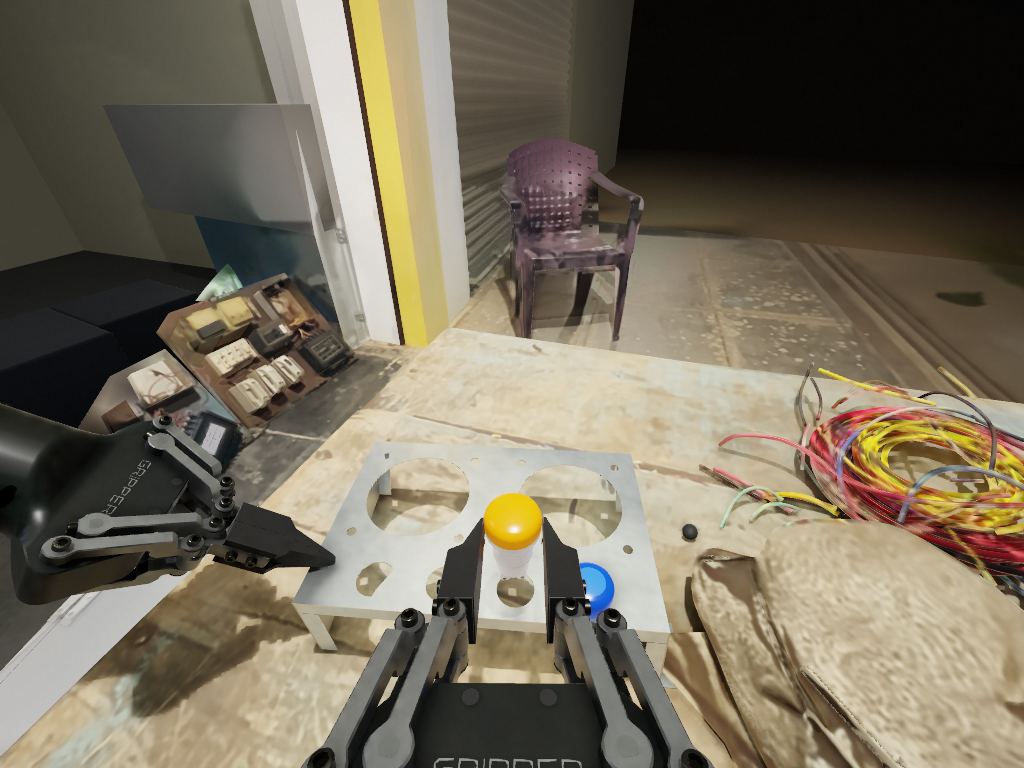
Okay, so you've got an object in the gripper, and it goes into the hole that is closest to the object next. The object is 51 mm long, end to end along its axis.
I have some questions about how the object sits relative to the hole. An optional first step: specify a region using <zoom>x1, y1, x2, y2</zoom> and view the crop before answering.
<zoom>430, 490, 580, 640</zoom>
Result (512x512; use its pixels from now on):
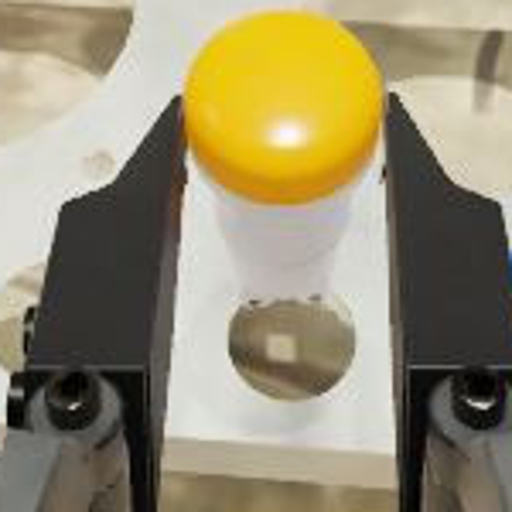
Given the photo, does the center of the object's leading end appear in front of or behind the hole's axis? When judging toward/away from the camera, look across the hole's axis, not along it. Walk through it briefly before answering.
Bottom at (281, 274), hole at (291, 337)
Gap along the axis ≈ 21.9 mm
Pushed straight in, it lands at (282, 352)
Its miss has a component of 15.6 px toward the viewer
Scale that way ≈ 5.82 px/mm
Offset = 15.6 / 5.82 = 2.7 mm
=> in front
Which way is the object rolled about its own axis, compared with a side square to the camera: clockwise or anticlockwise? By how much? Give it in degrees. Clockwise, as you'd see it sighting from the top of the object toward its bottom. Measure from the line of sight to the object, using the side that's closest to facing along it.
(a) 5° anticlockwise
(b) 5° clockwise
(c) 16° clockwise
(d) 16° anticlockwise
a
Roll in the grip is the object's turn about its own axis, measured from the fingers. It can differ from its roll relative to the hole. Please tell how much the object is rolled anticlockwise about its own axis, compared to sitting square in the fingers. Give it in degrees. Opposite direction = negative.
5
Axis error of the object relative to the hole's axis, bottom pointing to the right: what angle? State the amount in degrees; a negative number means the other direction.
0
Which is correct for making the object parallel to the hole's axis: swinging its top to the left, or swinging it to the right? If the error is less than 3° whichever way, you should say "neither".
neither
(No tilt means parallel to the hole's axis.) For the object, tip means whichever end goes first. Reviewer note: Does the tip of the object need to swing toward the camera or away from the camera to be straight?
The tip needs to swing 3° toward the camera.
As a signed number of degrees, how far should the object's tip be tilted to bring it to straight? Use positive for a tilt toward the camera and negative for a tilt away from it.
+3°
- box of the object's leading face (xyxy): [235, 237, 329, 313]
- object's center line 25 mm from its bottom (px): (282, 182)
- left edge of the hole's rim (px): (226, 337)
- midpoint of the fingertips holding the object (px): (282, 97)
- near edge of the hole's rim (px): (292, 401)
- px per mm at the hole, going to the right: 6.0
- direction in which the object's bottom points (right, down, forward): [0.00, 0.80, 0.60]
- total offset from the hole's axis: 3.1 mm
